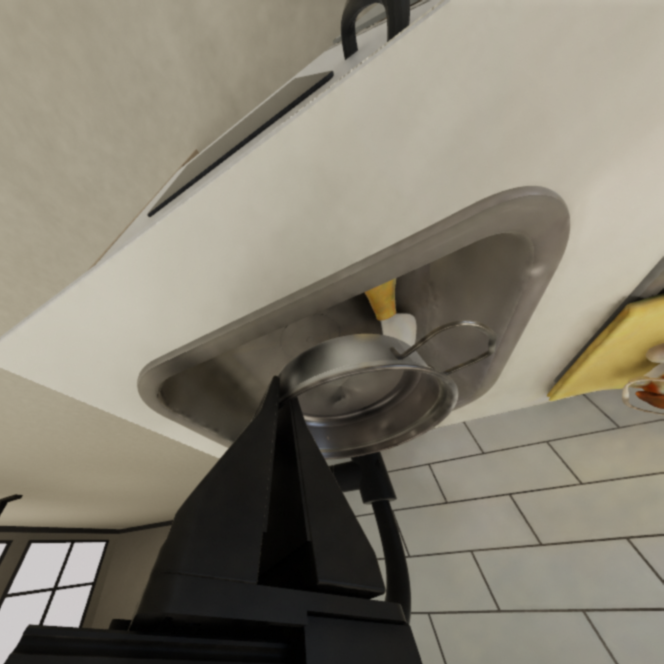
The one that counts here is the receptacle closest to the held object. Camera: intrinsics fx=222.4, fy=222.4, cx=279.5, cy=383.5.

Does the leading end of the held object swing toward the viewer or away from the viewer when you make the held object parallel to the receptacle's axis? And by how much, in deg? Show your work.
If it were straight, the held object would be seen about 56° from end-on
It's seen about 56° from end-on
Its back end leans 56 - 56 = 0°
=> 0°

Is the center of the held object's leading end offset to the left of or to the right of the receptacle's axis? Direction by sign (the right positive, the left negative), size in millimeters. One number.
10.5

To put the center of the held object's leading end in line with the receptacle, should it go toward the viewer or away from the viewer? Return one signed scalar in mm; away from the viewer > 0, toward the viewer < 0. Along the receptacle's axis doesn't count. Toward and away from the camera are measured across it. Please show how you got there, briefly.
Leading end at (340, 384), receptacle at (328, 400)
Gap along the axis ≈ 10.5 mm
Pushed straight in, it lands at (336, 371)
Its miss has a component of 25.4 px toward the viewer
Scale that way ≈ 0.78 px/mm
Offset = 25.4 / 0.78 = 32.6 mm
=> 32.6
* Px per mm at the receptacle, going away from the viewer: 0.7
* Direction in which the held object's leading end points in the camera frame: [-0.07, -0.79, 0.61]
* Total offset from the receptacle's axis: 34.3 mm
